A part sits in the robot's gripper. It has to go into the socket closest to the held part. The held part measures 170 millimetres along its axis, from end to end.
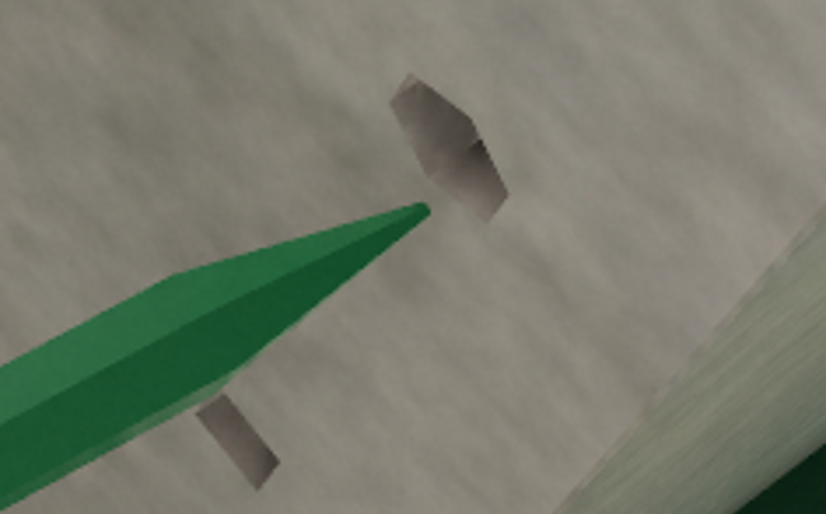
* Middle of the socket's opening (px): (448, 148)
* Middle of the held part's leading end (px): (425, 209)
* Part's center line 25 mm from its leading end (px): (79, 396)
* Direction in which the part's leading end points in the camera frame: [0.73, -0.42, 0.55]
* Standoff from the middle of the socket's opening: 2.1 mm
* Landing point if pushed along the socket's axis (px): (453, 189)
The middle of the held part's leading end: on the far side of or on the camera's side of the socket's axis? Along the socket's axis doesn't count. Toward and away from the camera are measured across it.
Far side
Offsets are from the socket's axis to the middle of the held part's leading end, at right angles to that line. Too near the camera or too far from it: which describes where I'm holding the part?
Too far from it.
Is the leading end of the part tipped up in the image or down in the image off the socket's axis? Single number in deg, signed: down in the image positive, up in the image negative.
6
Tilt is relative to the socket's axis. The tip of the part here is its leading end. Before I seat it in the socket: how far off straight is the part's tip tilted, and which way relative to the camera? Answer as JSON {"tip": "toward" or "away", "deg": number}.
{"tip": "away", "deg": 9}
